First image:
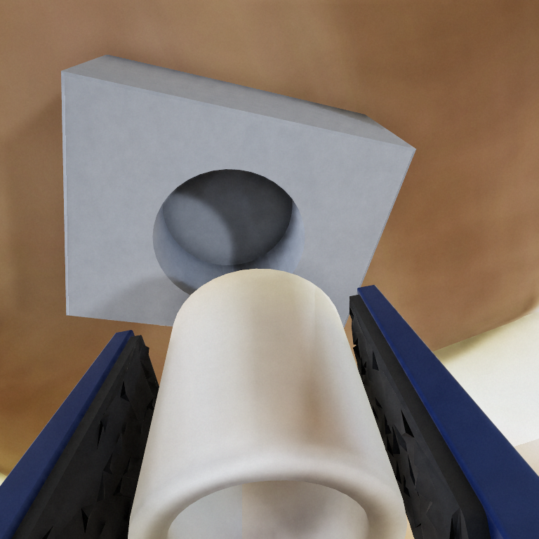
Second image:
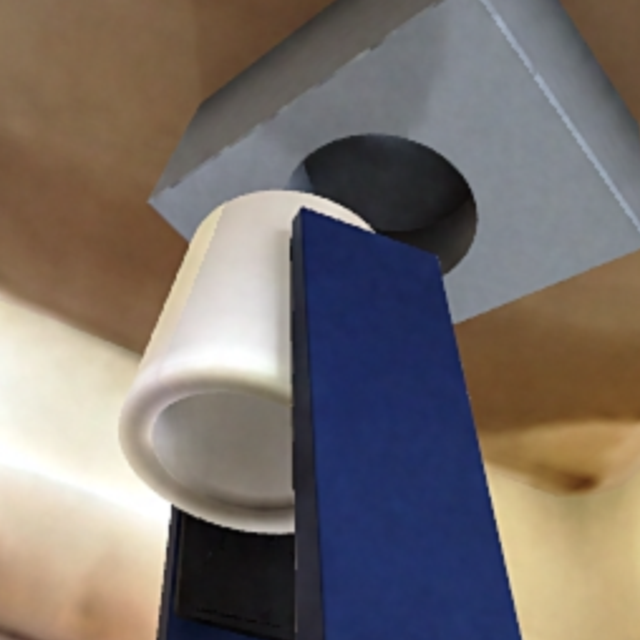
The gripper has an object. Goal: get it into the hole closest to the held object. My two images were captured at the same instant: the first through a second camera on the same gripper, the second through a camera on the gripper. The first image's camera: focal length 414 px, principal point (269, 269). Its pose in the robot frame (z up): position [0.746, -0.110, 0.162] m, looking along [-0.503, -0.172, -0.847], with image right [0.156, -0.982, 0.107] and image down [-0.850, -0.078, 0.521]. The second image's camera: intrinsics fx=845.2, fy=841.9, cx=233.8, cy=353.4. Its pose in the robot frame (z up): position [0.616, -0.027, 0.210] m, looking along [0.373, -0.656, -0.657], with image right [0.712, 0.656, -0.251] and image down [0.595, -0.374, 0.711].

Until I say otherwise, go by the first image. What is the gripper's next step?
Swing the object's rear end 3° right, pivoting on its leading end. Move the object 4.8 mm left and 13.8 mm toward the camera. Then guide it straight in.
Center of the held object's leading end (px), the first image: (257, 339)
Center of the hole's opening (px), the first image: (230, 243)
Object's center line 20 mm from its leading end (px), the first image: (261, 402)
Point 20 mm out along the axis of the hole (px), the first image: (232, 281)
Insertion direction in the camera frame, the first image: [-0.11, -0.52, 0.85]
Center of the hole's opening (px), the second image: (376, 219)
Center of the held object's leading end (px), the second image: (290, 275)
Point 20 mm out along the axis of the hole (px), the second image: (363, 277)
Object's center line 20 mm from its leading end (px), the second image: (271, 343)
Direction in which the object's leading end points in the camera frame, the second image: [0.22, -0.70, 0.69]
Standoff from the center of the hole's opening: 26.5 mm
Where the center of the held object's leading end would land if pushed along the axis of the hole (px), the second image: (314, 198)
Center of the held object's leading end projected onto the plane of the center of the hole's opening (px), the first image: (250, 281)

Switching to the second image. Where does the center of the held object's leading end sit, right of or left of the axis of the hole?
Left

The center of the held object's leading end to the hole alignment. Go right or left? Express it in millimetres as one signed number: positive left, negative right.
-14.5
